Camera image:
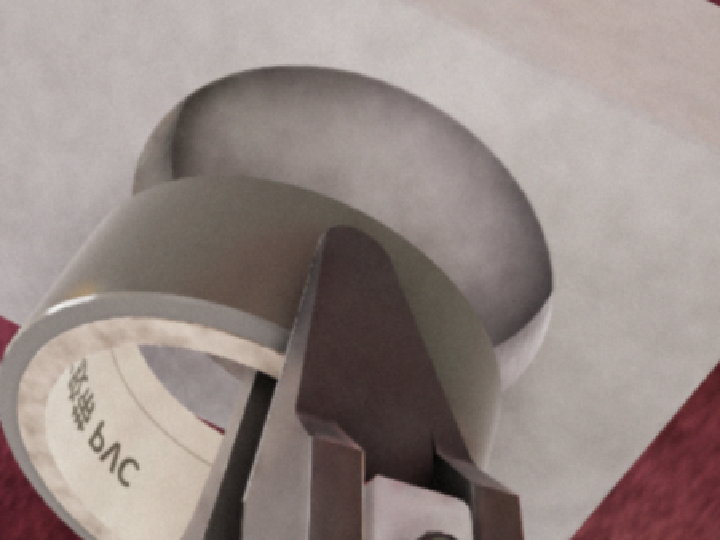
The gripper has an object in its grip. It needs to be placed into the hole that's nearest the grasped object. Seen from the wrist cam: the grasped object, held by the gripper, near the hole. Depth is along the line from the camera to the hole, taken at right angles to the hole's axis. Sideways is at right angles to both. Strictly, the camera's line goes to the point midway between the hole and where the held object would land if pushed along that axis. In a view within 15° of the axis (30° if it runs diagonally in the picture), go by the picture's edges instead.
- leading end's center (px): (283,353)
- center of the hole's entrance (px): (332,263)
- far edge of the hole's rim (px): (262,394)
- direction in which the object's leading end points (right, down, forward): [0.29, -0.59, 0.75]
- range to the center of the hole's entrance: 14.8 cm
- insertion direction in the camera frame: [0.30, -0.53, 0.79]
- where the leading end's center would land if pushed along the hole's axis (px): (309,304)

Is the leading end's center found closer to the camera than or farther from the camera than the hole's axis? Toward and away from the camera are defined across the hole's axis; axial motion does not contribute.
farther

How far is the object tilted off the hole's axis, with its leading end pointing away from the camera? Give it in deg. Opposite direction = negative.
-4

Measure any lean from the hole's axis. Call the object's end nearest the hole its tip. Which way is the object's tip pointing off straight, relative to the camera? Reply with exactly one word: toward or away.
toward
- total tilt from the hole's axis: 4 degrees
